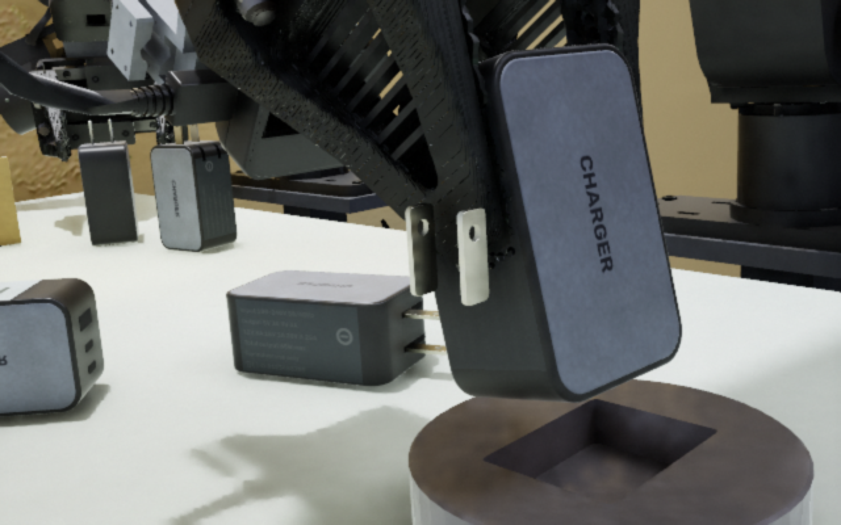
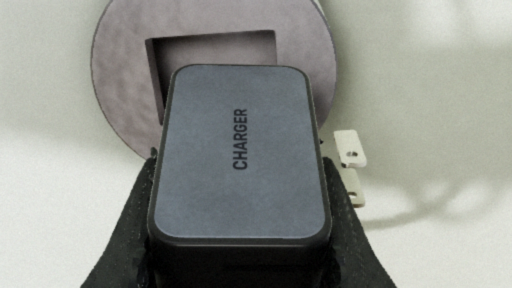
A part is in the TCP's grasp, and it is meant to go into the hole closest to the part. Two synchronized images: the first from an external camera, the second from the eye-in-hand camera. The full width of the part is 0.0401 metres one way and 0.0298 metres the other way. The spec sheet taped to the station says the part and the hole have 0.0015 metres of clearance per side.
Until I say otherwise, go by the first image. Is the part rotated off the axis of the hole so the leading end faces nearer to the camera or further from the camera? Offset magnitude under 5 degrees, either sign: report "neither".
nearer
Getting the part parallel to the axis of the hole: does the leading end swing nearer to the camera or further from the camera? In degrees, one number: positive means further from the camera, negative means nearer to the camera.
7
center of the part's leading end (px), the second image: (240, 102)
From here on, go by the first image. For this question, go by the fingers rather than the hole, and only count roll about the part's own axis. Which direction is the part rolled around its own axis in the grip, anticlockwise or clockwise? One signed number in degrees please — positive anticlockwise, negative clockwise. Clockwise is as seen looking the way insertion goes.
-1
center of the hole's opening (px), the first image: (602, 444)
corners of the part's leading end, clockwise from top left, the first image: (467, 401), (574, 358), (681, 359), (572, 409)
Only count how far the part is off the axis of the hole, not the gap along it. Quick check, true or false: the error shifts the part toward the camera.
True
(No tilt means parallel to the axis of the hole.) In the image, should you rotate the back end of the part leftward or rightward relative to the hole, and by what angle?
Rightward, 10°
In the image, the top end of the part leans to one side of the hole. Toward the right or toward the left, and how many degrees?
Toward the left, 10°
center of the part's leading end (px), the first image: (573, 380)
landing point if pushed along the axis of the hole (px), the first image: (575, 458)
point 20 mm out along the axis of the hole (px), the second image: (211, 105)
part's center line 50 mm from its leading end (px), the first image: (524, 143)
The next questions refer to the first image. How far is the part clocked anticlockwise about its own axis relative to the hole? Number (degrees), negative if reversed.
-6
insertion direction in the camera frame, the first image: [0.06, 0.97, 0.22]
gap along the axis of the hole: 17.3 mm
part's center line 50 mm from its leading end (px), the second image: (239, 227)
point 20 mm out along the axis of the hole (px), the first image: (600, 357)
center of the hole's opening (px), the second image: (214, 80)
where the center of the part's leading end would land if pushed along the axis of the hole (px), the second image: (240, 80)
